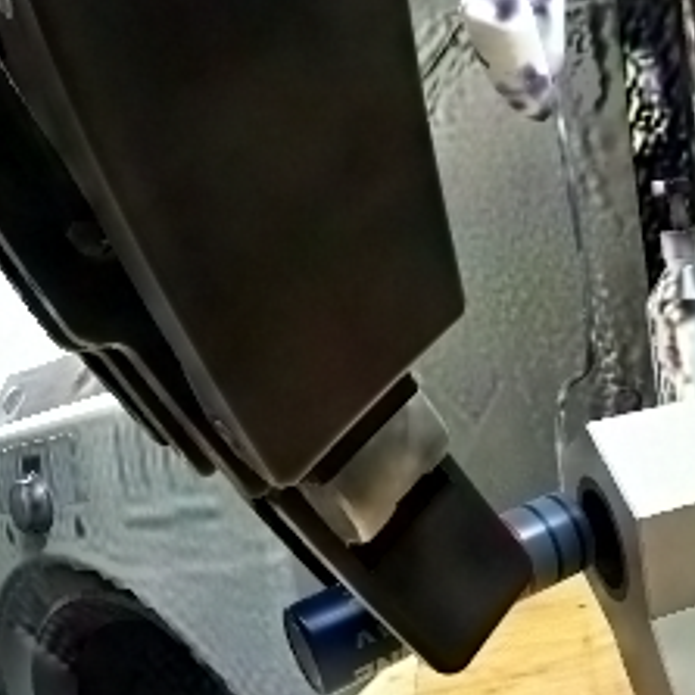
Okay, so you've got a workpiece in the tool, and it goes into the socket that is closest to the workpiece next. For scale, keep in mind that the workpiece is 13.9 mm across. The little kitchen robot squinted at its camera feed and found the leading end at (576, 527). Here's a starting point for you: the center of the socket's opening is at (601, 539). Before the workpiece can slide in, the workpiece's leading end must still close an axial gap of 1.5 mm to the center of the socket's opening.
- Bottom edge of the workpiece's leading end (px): (591, 565)
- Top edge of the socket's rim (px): (586, 488)
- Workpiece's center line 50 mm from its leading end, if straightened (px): (284, 614)
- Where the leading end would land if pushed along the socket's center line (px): (584, 525)

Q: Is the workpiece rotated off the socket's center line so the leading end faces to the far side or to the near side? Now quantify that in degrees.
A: Far side, 15.7 degrees

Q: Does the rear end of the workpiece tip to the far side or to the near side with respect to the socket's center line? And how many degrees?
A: Near side, 15.7 degrees

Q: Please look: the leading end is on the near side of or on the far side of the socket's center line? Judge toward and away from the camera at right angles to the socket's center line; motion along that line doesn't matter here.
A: Far side

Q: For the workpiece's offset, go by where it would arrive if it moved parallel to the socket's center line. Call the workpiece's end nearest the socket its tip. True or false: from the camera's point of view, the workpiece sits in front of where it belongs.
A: False

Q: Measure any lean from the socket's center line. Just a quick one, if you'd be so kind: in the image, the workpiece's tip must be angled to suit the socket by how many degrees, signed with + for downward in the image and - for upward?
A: +7.0°

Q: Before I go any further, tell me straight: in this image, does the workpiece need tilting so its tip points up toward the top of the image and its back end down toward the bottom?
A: No
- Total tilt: 17.2 degrees
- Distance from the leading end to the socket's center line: 7.6 mm
